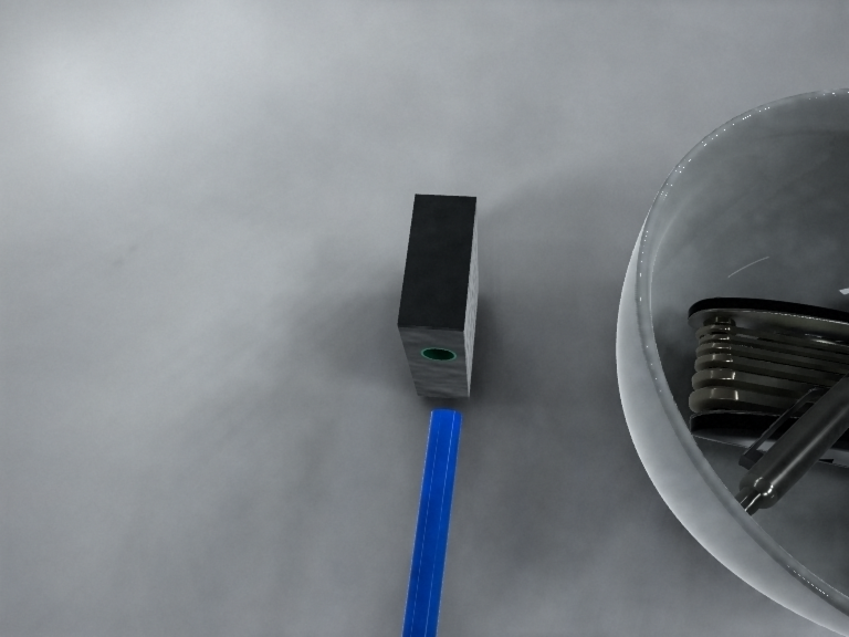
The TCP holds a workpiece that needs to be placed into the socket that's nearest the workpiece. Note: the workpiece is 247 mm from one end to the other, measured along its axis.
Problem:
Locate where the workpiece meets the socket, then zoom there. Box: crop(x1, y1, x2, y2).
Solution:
crop(330, 260, 630, 560)
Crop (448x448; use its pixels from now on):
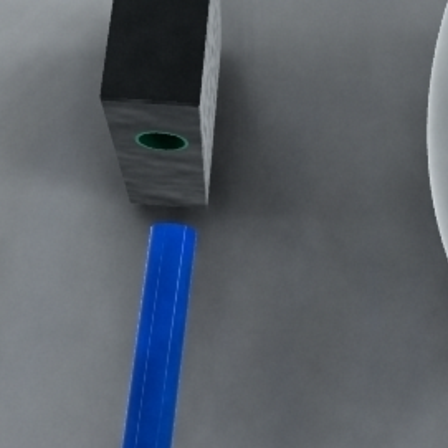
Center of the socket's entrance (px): (161, 141)
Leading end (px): (173, 229)
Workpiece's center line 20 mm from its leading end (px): (160, 344)
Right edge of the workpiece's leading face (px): (196, 232)
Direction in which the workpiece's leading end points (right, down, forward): [0.13, -0.91, 0.40]
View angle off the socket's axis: 69°
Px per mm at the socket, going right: 5.1
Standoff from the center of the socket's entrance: 20.8 mm
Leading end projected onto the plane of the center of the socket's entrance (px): (184, 121)
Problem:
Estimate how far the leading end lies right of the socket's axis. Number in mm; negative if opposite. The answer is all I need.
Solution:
4.0
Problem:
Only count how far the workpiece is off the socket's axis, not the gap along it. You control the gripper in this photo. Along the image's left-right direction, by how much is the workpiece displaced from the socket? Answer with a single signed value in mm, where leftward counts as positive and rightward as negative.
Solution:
-4.0 mm
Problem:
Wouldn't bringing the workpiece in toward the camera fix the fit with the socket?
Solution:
No
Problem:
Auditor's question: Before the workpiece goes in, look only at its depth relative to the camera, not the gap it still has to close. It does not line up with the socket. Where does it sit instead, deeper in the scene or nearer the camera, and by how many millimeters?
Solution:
Nearer the camera, 11.6 mm
